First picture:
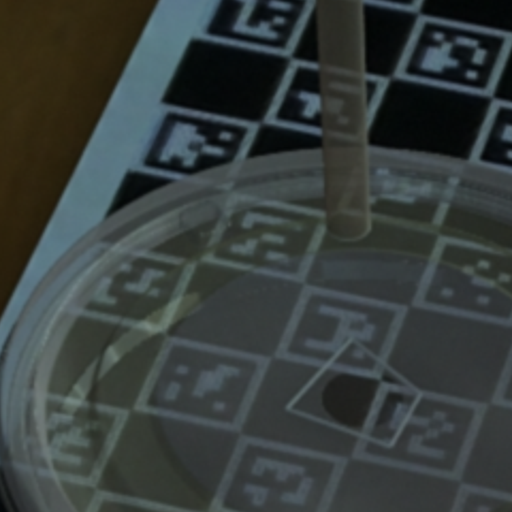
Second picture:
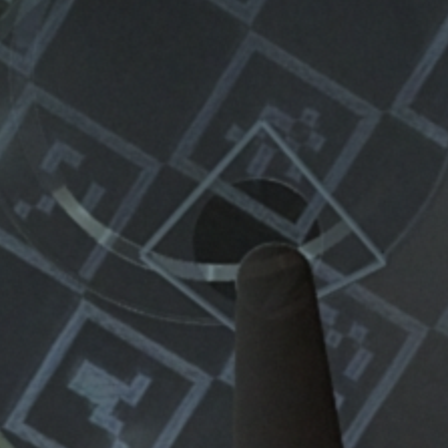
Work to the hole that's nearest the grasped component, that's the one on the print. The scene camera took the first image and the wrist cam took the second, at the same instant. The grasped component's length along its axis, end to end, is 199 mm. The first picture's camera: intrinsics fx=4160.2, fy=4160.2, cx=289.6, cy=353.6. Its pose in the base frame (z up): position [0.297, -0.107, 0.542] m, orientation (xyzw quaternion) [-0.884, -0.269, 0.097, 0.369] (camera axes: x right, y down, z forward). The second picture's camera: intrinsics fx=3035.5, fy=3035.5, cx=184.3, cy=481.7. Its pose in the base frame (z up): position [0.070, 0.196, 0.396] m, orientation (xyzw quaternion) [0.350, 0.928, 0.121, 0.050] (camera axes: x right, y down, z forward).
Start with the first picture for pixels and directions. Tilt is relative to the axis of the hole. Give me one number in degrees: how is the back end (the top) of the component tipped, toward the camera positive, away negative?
+2°

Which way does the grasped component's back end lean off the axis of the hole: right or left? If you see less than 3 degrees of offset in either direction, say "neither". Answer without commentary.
left

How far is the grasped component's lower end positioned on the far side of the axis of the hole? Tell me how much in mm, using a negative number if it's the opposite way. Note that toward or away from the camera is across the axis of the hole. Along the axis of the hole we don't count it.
-0.9

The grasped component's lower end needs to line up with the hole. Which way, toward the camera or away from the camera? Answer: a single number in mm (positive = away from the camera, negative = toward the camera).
0.9
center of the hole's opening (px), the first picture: (352, 390)
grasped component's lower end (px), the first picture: (348, 225)
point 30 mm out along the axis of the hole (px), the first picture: (361, 230)
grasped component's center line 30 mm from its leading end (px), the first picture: (341, 56)
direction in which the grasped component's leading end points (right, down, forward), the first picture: [0.04, 0.68, 0.73]
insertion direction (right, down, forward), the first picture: [-0.03, 0.70, 0.71]
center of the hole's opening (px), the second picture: (270, 231)
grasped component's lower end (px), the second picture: (275, 281)
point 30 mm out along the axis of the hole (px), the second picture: (277, 302)
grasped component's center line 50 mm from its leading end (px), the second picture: (283, 385)
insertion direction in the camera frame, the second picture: [0.01, -0.26, 0.97]
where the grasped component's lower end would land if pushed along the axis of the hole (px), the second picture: (267, 209)
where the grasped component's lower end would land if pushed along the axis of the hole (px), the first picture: (339, 394)

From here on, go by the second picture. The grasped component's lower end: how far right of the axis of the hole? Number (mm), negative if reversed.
-0.3
